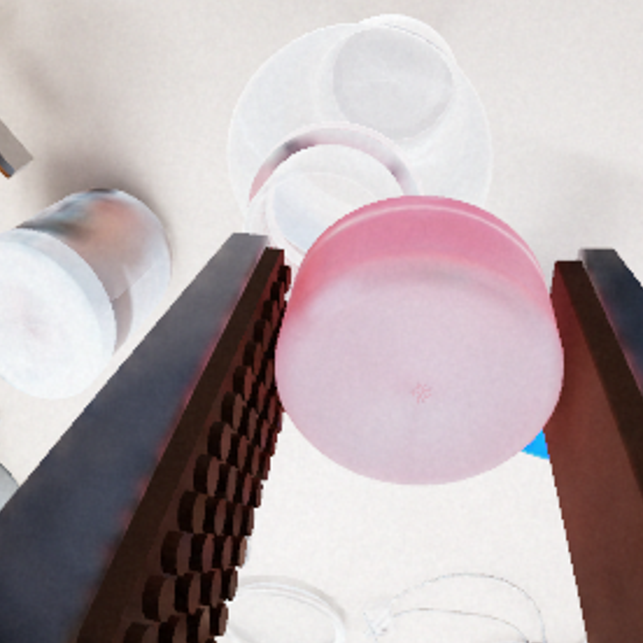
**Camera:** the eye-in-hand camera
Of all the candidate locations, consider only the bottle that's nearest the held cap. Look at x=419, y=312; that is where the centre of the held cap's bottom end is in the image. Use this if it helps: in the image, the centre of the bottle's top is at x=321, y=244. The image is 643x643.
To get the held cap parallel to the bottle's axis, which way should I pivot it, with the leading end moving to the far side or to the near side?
far side
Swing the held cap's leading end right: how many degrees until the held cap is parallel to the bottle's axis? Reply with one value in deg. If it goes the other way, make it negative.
1
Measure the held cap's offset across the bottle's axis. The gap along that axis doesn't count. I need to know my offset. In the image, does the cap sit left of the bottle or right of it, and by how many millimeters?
Right of it, 15 mm
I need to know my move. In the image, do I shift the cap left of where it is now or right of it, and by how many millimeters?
Left of it, 15 mm
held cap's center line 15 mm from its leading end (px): x=418, y=382
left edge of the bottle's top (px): x=242, y=224
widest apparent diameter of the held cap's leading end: 255 px
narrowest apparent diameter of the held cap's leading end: 217 px
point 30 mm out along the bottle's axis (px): x=285, y=330
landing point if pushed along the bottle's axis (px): x=420, y=246
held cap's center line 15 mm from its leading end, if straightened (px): x=418, y=373
